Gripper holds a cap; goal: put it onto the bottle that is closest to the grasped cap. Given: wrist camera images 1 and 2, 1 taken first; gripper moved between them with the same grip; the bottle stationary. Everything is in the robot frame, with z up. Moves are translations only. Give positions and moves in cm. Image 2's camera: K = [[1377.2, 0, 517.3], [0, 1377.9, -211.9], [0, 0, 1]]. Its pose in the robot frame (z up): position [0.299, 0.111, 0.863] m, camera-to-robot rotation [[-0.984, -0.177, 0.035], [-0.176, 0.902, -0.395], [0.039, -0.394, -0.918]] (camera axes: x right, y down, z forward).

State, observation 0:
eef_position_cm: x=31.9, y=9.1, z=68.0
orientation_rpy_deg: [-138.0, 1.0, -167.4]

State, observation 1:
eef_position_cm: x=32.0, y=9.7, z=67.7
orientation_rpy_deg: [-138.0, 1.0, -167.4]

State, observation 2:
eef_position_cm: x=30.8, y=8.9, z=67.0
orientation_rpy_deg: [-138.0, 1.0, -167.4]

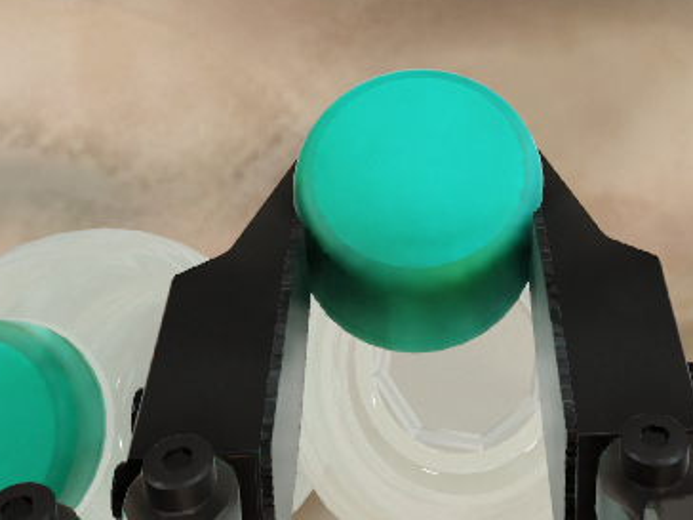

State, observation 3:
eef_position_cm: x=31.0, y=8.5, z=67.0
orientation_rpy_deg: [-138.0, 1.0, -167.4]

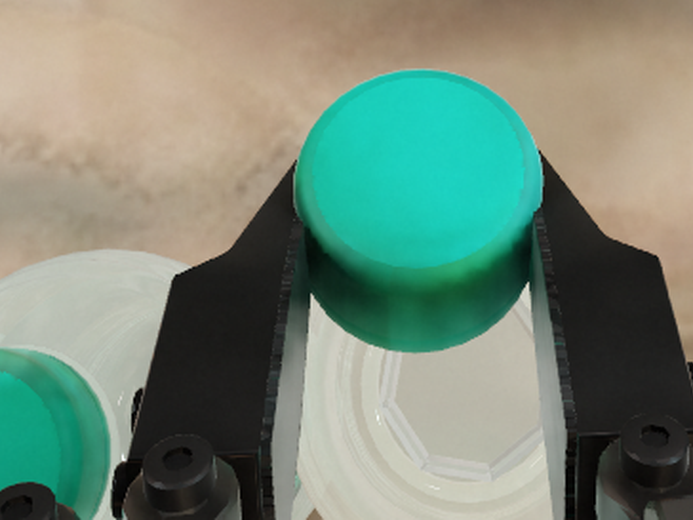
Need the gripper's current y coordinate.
8.5
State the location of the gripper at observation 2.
x=30.8, y=8.9, z=67.0
